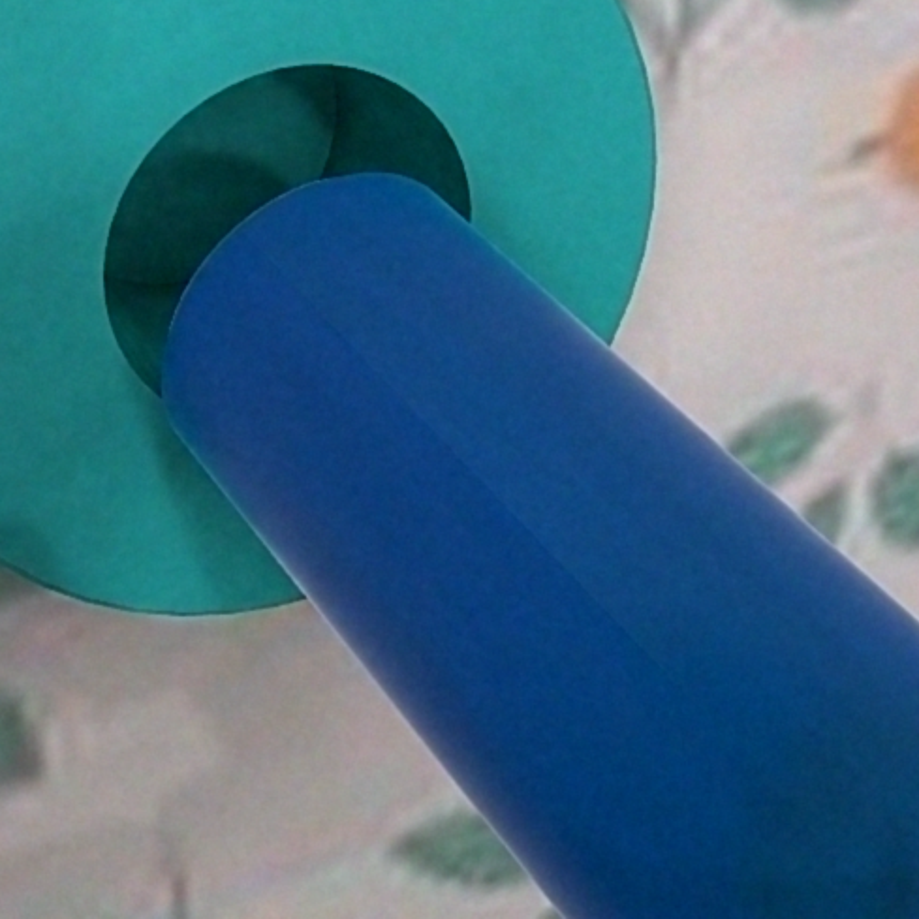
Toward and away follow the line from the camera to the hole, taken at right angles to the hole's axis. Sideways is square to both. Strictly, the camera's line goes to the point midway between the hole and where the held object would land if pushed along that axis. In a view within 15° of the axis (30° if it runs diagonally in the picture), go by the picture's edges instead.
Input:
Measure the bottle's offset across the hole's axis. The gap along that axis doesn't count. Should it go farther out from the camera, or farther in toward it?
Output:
Farther in toward the camera, 1 mm.
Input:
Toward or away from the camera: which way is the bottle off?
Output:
Away from the camera
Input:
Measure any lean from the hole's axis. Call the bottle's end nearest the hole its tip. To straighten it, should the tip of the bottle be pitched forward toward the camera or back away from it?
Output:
The tip should be pitched back away from the camera.
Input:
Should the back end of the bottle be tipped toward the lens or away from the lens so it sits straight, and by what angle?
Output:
Toward the lens, 17°
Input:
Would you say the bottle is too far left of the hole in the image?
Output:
Yes
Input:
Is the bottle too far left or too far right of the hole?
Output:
left
